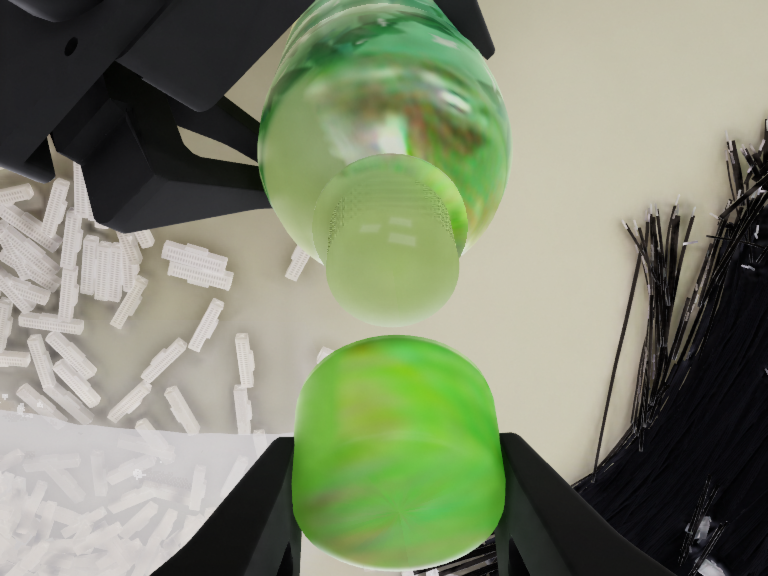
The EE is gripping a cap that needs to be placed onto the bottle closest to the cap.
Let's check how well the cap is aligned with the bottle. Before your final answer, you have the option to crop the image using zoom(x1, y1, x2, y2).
zoom(80, 106, 550, 576)
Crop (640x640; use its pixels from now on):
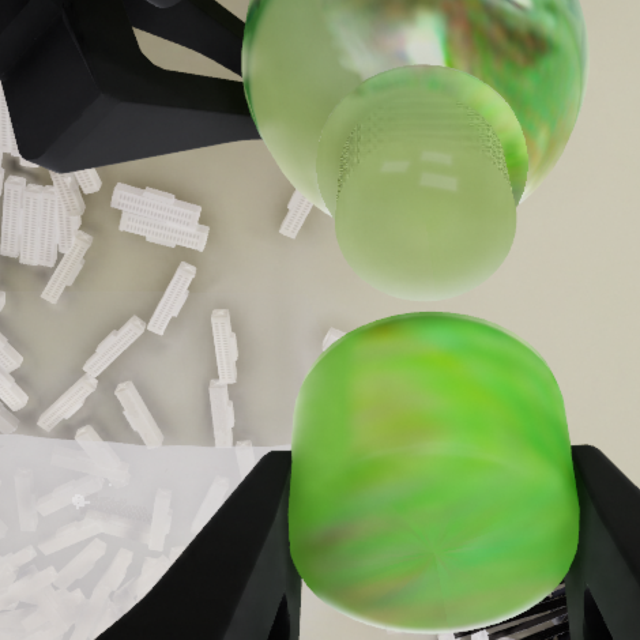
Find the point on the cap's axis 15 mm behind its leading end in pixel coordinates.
(432, 518)
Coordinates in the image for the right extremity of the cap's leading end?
(562, 407)
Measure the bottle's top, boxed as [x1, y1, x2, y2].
[334, 140, 516, 301]
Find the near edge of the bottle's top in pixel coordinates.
(422, 139)
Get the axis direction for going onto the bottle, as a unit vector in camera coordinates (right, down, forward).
[-0.01, -0.49, 0.87]
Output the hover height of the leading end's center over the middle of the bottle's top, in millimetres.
29.7 mm
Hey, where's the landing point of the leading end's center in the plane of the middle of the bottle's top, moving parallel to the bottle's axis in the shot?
(423, 276)
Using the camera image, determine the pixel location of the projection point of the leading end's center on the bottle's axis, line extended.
(431, 353)
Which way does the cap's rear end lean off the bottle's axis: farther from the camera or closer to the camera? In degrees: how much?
farther, 7°
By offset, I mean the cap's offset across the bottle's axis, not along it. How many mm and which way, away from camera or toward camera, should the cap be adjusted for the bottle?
8.0 mm toward the camera.
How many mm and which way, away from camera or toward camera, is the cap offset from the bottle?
8.0 mm away from the camera.
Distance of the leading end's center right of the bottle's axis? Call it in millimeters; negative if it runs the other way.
-0.5
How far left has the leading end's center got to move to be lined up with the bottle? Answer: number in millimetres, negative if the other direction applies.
-0.5
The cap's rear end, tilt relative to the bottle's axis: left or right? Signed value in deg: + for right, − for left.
0
